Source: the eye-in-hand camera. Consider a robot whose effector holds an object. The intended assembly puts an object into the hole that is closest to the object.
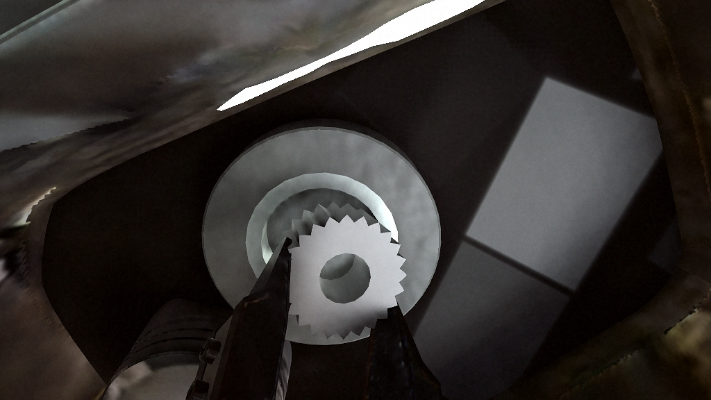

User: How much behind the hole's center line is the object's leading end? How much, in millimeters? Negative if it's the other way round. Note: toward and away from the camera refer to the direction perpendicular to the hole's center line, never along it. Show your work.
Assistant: Leading end at (332, 257), hole at (322, 245)
Gap along the axis ≈ 6.9 mm
Pushed straight in, it lands at (332, 249)
Its miss has a component of 2.6 px away from the viewer
Scale that way ≈ 2.55 px/mm
Offset = 2.6 / 2.55 = 1.0 mm
Answer: 1.0
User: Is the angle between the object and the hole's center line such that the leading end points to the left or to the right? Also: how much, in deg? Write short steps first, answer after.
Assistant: Leading end at (332, 257)
20 mm back along its center line: (344, 278)
If it were straight, that would be at (330, 287)
The difference has a component of 13.2 px to the right
At about 3.32 px/mm, that's 13.2 / 3.32 = 4.0 mm
Its rear end leans asin(4.0 / 20) = 12° that way, so its leading end points to the left
Answer: Left, 12°
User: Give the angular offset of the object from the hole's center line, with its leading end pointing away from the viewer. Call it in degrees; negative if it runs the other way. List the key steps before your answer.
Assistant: Leading end at (332, 257)
20 mm back along its center line: (344, 278)
If it were straight, that would be at (330, 287)
The difference has a component of 9.3 px toward the viewer
At about 2.93 px/mm, that's 9.3 / 2.93 = 3.2 mm
Its rear end leans asin(3.2 / 20) = 9° that way, so its leading end points away from the viewer
Answer: 9
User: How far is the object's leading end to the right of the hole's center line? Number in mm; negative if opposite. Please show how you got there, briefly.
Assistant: Leading end at (332, 257), hole at (322, 245)
Gap along the axis ≈ 6.9 mm
Pushed straight in, it lands at (332, 249)
Its miss has a component of 10.1 px to the right
Scale that way ≈ 2.81 px/mm
Offset = 10.1 / 2.81 = 3.6 mm
Answer: 3.6
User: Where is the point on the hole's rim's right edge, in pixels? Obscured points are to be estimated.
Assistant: (383, 249)
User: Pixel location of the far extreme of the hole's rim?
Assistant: (319, 299)
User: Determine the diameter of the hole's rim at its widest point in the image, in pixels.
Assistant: 122 px
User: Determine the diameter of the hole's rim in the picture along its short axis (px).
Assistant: 111 px
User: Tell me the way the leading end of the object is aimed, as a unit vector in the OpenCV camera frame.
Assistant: [-0.24, -0.18, 0.95]
